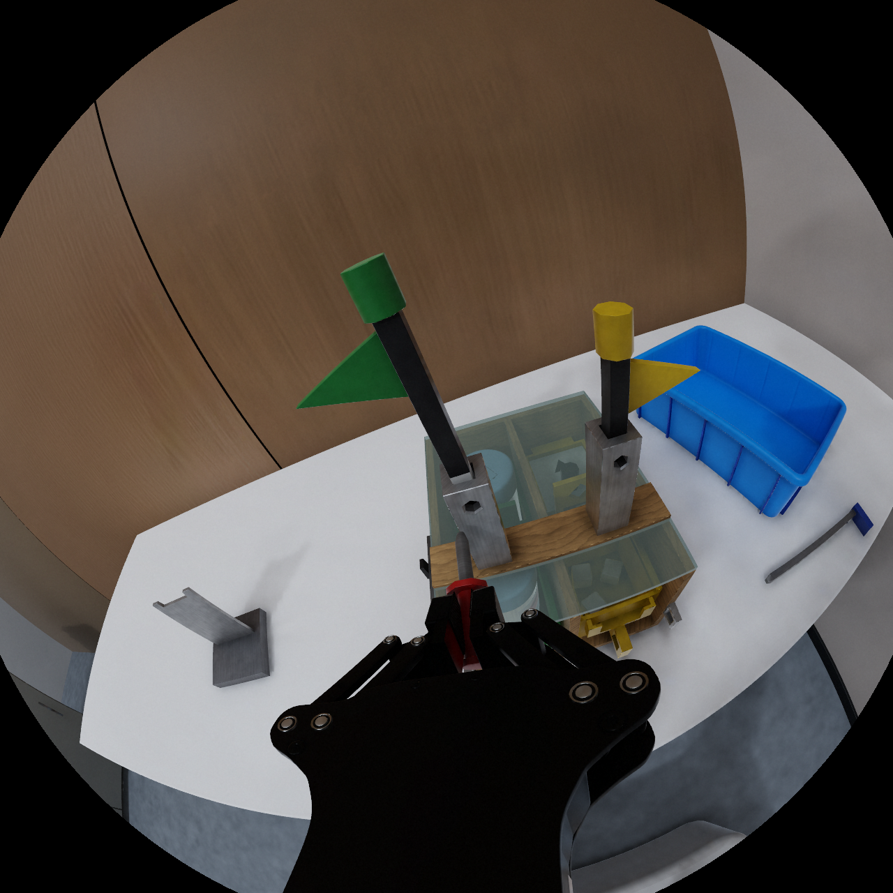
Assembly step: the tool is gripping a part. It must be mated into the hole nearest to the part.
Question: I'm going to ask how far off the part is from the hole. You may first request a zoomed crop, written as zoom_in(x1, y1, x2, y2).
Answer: zoom_in(390, 480, 520, 610)
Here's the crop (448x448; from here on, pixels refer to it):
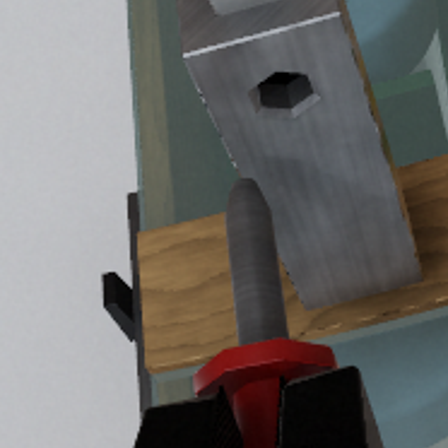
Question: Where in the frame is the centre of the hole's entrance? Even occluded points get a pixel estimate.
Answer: [284, 94]
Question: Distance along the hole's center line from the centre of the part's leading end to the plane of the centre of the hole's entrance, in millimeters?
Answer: 6 mm
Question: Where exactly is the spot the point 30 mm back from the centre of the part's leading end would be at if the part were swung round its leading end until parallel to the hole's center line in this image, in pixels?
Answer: [272, 391]
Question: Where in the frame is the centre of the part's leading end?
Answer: [244, 183]
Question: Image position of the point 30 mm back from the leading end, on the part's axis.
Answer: [270, 393]
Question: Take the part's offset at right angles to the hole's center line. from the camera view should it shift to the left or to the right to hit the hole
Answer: to the right
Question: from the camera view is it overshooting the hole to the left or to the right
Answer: to the left
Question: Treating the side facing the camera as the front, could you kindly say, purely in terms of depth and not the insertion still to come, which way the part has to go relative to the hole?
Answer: Toward the front
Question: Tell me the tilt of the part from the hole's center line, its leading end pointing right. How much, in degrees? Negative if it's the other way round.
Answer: 1
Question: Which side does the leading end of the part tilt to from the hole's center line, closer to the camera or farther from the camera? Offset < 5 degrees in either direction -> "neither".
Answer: neither
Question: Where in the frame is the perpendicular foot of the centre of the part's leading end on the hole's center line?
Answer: [291, 134]
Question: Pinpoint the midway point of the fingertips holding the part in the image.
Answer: [274, 411]
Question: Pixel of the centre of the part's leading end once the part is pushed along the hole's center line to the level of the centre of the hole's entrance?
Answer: [238, 144]
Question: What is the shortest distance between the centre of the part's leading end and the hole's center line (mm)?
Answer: 11 mm
